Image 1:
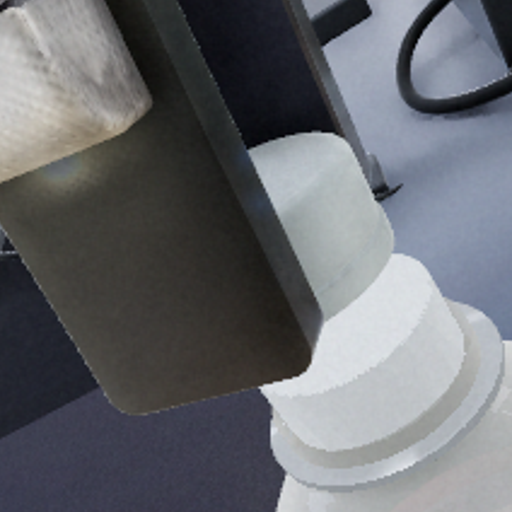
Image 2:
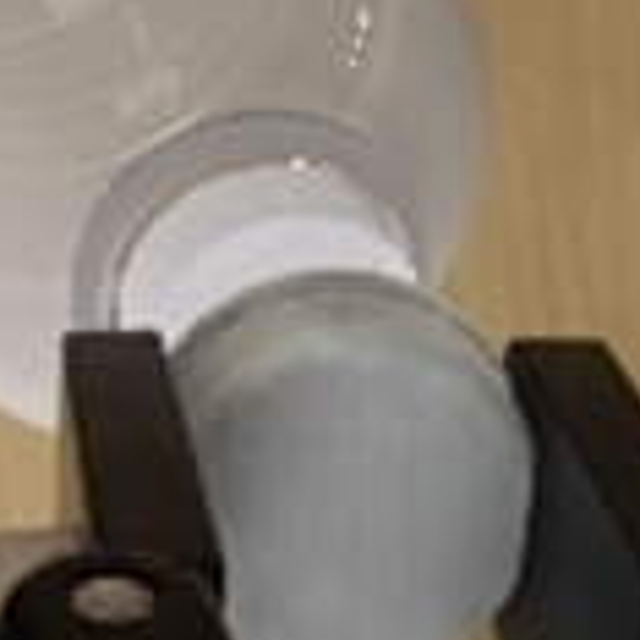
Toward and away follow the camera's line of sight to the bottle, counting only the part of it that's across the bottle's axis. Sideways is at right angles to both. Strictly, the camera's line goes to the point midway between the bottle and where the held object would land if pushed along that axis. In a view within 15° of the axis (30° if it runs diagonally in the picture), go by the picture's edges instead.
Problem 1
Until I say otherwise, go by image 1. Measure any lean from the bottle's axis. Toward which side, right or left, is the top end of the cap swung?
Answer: right
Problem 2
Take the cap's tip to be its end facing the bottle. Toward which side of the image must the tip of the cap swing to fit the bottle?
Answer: Right
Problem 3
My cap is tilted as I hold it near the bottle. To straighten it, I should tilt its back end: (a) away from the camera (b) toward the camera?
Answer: b
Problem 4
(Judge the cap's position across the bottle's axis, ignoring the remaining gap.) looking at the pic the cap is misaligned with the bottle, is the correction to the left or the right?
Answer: to the right
